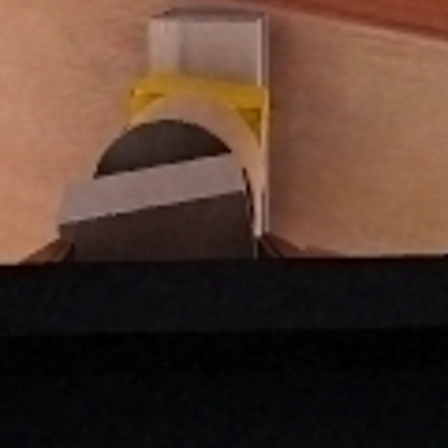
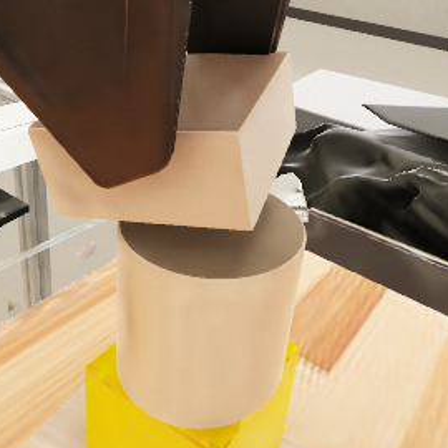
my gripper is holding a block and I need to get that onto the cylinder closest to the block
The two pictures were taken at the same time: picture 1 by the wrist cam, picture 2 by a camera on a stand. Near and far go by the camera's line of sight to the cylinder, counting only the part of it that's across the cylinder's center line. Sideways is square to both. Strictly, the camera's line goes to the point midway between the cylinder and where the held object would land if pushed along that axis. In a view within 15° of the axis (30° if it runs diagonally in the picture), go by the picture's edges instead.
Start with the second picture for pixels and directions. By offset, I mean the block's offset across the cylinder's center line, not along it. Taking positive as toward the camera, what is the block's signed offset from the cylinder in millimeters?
-1.8 mm
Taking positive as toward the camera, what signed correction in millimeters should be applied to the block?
+1.8 mm
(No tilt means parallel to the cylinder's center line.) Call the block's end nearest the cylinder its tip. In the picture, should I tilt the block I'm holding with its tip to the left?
Yes
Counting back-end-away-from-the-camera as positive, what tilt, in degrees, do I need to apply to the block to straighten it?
4 degrees
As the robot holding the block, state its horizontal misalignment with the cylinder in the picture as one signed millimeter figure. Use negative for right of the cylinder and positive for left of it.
+4.6 mm
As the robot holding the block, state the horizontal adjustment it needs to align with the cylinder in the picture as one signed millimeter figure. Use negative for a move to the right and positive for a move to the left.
-4.6 mm
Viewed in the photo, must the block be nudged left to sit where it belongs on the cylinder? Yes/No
No
